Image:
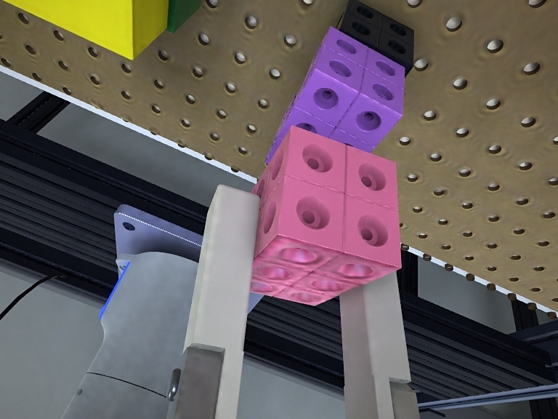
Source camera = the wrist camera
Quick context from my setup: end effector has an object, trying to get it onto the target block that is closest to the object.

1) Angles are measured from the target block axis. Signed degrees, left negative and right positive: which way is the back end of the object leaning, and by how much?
+8°
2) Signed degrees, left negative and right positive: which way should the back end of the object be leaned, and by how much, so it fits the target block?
-8°
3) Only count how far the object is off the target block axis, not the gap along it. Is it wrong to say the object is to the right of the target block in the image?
Yes
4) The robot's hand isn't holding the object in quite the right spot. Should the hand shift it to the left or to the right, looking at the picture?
It should shift it to the right.
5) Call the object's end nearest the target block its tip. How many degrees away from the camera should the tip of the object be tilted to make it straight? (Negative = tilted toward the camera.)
10°
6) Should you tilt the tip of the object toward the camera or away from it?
away
